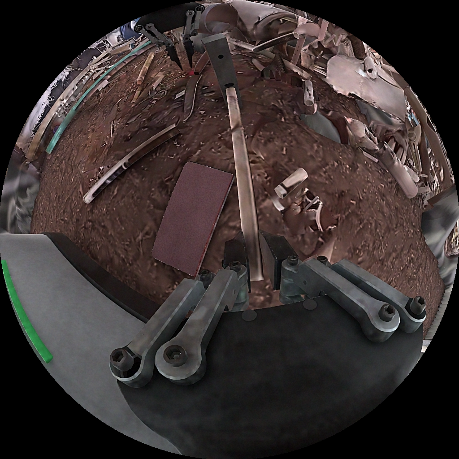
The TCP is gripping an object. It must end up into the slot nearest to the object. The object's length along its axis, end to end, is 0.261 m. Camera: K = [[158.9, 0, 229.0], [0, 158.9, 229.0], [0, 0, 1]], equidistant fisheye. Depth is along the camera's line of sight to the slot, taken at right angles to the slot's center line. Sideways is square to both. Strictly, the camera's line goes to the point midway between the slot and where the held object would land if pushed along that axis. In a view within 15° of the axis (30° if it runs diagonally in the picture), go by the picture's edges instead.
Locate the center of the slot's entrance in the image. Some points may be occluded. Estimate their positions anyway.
[229, 84]

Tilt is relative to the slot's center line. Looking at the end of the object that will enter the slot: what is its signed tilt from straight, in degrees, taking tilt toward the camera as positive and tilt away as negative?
-15°

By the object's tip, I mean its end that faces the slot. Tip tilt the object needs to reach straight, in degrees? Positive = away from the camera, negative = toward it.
-15°

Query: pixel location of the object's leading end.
[230, 88]

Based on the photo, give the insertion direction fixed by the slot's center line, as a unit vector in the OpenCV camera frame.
[-0.29, -0.96, 0.04]

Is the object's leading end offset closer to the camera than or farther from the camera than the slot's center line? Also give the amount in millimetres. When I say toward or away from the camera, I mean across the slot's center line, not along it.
Can't tell exactly from this view: probably between 7 mm closer and 3 mm farther. I'd look again from closer, or from another side.

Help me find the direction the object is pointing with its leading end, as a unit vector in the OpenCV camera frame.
[-0.07, -0.97, 0.22]

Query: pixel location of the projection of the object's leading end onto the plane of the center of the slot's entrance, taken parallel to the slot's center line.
[228, 85]

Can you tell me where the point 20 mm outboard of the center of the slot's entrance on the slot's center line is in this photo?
[233, 91]

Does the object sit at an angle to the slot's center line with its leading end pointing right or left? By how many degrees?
right, 8°

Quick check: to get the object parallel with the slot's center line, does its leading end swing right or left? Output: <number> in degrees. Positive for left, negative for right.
8

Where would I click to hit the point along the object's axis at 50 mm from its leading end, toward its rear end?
[233, 103]

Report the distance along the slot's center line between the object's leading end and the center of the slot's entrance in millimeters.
Can't tell exactly at this size: probably 1 to 31 mm. A closer look would settle it.
